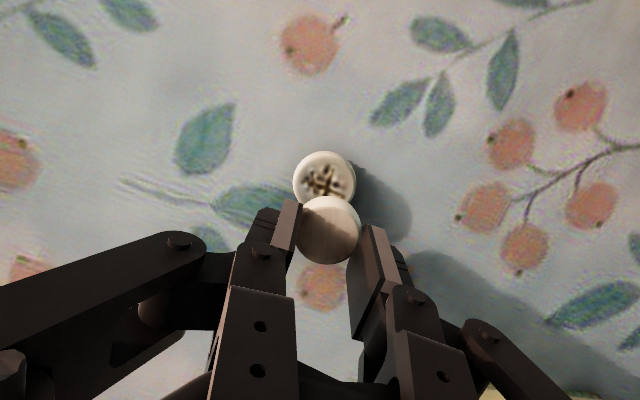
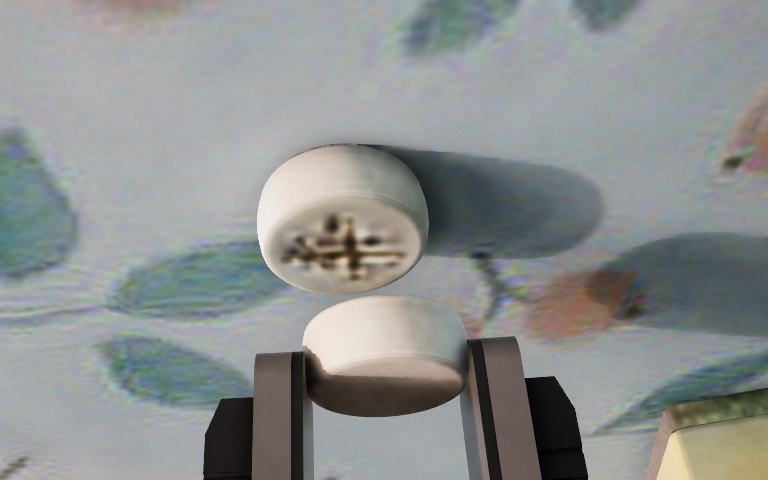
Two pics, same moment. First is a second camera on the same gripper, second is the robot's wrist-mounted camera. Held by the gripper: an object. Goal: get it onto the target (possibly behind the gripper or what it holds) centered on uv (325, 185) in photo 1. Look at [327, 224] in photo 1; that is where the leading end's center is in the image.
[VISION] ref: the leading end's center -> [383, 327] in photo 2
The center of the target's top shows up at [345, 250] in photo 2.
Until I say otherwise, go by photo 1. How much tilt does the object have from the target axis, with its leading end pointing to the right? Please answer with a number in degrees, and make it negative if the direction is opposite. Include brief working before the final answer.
Leading end at [327, 224]
10 mm back along its center line: [327, 236]
If it were straight, that would be at [328, 233]
The difference has a component of 2.0 px to the left
At about 2.84 px/mm, that's 2.0 / 2.84 = 0.7 mm
Its back end leans asin(0.7 / 10) = 4° that way, so its leading end points to the right
=> 4

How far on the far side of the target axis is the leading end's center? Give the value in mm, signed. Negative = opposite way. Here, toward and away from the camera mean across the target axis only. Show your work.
Photo 1: leading end at [327, 224], target at [325, 185]
Photo 2: leading end at [383, 327], target at [345, 250]
Let g be the gap along the axis, d the offset away from photo 1's camera, and s the offset to the right in photo 1
s ≈ -1.9 mm
In photo 1 it looks 14.3 mm out along the axis: 0.23 g + 0.97 d + 0.03 s = 14.3
In photo 2 it looks 12.0 mm out along the axis: 0.79 g + 0.53 d - 0.29 s = 12.0
Solving: g = 5.4 mm, d = 13.5 mm
=> 13.5

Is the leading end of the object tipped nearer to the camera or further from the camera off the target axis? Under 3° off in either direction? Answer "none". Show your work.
If it were straight, the object would be seen about 19° from end-on
It's seen about 26° from end-on
Its back end leans 26 - 19 = 7° further from the camera, so its leading end points nearer to the camera
=> Nearer
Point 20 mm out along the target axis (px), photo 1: [328, 199]
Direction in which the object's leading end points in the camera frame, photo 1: [0.01, -0.37, 0.93]
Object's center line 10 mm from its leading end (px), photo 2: [388, 390]
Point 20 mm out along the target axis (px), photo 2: [354, 373]
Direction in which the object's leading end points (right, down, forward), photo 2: [-0.07, -0.86, 0.51]
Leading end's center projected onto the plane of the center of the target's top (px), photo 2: [380, 298]
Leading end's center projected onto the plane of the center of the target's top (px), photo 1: [326, 219]
